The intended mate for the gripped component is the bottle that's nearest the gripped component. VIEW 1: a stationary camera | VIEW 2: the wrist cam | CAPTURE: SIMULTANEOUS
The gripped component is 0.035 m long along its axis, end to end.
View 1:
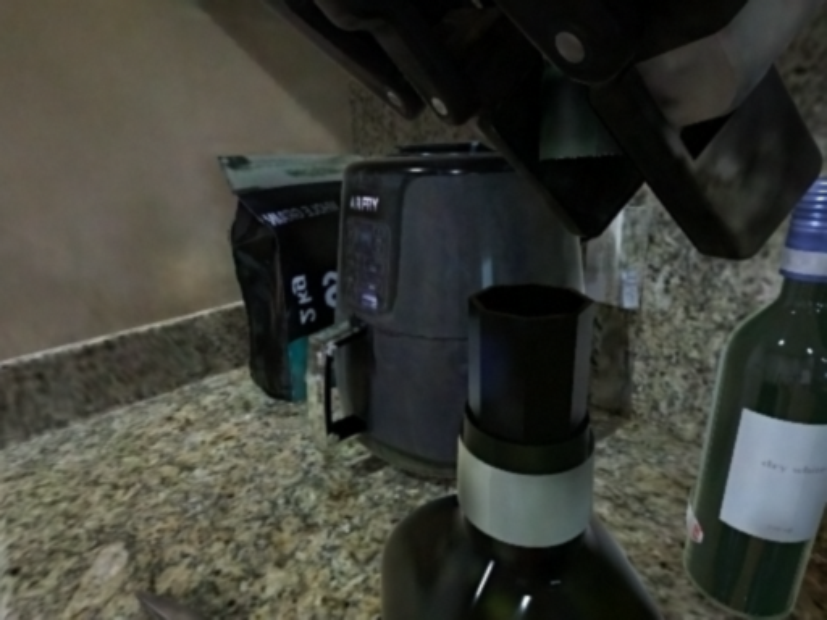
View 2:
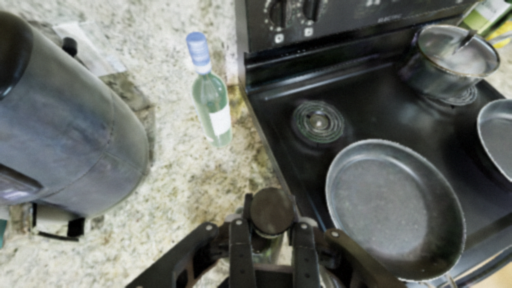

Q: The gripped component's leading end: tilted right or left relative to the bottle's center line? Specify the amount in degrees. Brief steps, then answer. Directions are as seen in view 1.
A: Leading end at (625, 156)
10 mm back along its center line: (630, 97)
If it were straight, that would be at (631, 96)
The difference has a component of 1.0 px left
At about 6.17 px/mm, that's 1.0 / 6.17 = 0.2 mm
Its back end leans asin(0.2 / 10) = 1° that way, so its leading end points right
Answer: 1° right
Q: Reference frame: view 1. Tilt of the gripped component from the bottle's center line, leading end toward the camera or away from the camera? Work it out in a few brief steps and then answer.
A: If it were straight, the gripped component would be seen about 88° from end-on
It's seen about 91° from end-on
Its back end leans 91 - 88 = 3° away from the camera, so its leading end points toward the camera
Answer: toward
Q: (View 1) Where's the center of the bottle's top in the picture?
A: (529, 298)
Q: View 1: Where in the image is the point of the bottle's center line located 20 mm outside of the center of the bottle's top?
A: (533, 200)
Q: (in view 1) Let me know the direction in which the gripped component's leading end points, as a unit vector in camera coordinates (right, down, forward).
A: [0.04, 0.96, 0.27]
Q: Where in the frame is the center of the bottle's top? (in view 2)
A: (258, 238)
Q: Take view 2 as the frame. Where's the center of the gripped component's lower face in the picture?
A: (269, 217)
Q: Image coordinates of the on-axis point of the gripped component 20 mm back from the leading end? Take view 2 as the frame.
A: (270, 213)
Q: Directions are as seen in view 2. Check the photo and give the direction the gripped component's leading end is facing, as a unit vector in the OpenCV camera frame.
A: [0.01, 0.47, 0.88]
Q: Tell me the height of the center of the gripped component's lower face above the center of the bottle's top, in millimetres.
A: 27.4
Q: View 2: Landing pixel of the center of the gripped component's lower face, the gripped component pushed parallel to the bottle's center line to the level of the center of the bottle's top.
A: (266, 220)
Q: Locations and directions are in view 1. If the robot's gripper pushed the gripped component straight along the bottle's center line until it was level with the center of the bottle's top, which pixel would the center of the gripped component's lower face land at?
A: (611, 297)
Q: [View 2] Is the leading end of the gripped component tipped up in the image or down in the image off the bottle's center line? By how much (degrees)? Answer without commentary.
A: 1° down
